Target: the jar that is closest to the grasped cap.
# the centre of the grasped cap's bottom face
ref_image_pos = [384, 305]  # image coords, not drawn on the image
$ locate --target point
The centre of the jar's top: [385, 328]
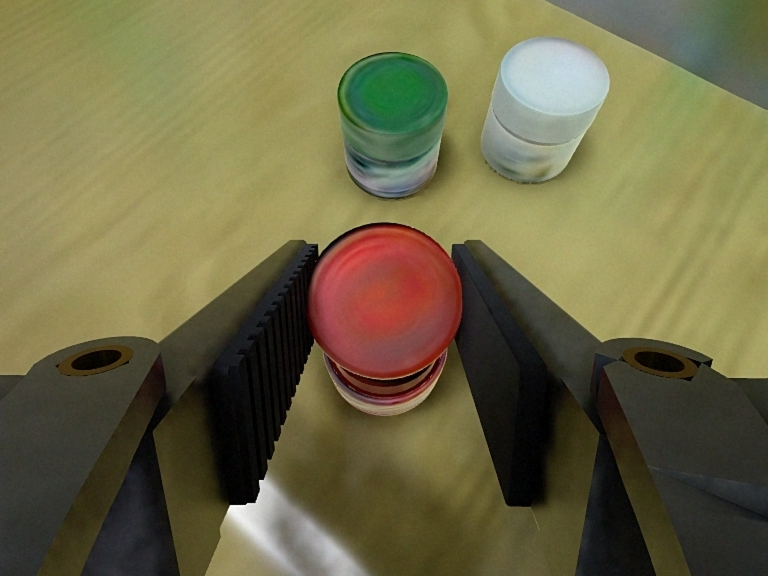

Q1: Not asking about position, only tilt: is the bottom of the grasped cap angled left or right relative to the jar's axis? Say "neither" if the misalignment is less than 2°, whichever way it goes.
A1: neither

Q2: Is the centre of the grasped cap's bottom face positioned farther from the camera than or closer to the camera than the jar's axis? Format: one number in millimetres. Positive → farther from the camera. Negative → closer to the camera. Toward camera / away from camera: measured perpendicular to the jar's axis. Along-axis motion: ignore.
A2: 4

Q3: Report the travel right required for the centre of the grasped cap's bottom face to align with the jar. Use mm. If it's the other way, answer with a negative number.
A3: 0

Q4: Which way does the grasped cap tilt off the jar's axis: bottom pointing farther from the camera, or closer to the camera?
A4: Farther

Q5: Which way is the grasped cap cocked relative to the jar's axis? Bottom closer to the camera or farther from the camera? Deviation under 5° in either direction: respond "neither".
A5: Farther

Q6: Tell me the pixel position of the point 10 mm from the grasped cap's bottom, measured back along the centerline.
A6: [383, 298]

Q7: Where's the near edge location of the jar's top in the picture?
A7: [384, 387]

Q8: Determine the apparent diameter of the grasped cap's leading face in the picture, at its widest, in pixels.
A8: 145

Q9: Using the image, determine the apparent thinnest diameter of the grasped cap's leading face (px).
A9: 142

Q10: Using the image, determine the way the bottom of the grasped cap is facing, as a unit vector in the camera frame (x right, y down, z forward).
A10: [0.02, 0.18, 0.98]

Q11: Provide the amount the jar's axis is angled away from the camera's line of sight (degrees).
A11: 18

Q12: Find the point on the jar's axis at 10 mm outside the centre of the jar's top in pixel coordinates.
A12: [385, 314]

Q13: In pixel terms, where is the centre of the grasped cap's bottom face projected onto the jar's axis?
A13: [385, 321]

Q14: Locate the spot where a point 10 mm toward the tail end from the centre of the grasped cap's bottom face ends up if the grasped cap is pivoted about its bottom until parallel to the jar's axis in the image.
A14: [384, 288]

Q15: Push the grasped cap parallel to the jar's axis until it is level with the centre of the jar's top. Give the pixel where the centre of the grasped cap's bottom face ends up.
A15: [384, 314]
